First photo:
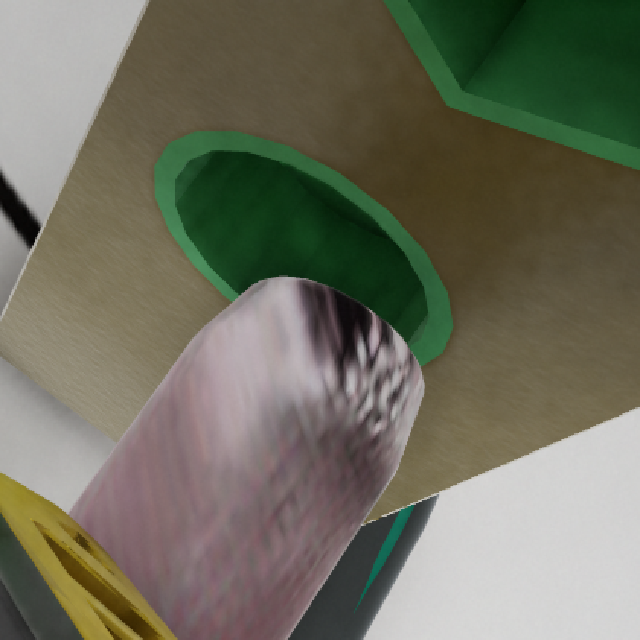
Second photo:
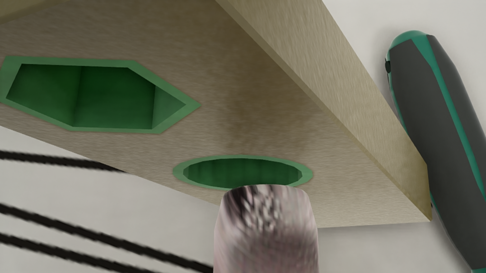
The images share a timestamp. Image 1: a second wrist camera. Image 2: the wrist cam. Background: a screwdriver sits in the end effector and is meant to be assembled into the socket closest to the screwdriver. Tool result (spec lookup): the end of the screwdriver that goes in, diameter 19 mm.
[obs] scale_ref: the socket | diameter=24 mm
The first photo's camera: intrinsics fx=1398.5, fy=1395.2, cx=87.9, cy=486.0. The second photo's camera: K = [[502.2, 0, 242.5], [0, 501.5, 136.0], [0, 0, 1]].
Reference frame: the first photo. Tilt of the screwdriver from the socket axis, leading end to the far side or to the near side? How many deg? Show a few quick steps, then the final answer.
Leading end at (345, 328)
20 mm back along its center line: (211, 525)
If it were straight, that would be at (211, 523)
The difference has a component of 2.2 px to the far side
At about 3.95 px/mm, that's 2.2 / 3.95 = 0.6 mm
Its rear end leans asin(0.6 / 20) = 2° that way, so its leading end points to the near side
=> 2° to the near side

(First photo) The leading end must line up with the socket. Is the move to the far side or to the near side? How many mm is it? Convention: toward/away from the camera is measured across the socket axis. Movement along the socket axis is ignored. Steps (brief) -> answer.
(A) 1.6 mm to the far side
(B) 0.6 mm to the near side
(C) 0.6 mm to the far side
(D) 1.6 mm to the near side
The first photo: leading end at (345, 328), socket at (296, 258)
The second photo: leading end at (265, 187), socket at (242, 175)
Let g be the gap along the axis, d the offset away from the first photo's camera, and s the offset to the right in the first photo
s ≈ 6.5 mm
In the first photo it looks 2.3 mm out along the axis: 0.88 g + 0.47 d - 0.01 s = 2.3
In the second photo it looks 4.4 mm across the axis (right is positive): 0.57 d + 0.82 s = 4.4
Solving: g = 3.6 mm, d = -1.6 mm
=> A

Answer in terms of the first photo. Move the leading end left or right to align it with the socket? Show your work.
Leading end at (345, 328), socket at (296, 258)
Gap along the axis ≈ 3.7 mm
Pushed straight in, it lands at (368, 294)
Its miss has a component of 79.7 px right
Scale that way ≈ 12.22 px/mm
Offset = 79.7 / 12.22 = 6.5 mm
=> left

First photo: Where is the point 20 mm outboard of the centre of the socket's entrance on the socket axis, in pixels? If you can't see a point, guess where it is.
(164, 444)

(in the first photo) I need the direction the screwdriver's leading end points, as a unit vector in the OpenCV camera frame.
[0.56, -0.79, 0.25]

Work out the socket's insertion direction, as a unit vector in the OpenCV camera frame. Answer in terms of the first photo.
[0.56, -0.78, 0.27]

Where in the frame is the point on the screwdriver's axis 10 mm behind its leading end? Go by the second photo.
(265, 240)

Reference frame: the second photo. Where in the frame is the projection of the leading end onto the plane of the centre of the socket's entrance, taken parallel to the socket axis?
(265, 169)

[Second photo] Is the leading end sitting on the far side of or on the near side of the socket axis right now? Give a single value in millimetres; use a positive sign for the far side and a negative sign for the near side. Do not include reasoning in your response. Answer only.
-5.1

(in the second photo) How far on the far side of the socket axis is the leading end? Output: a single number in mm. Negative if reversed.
-5.1
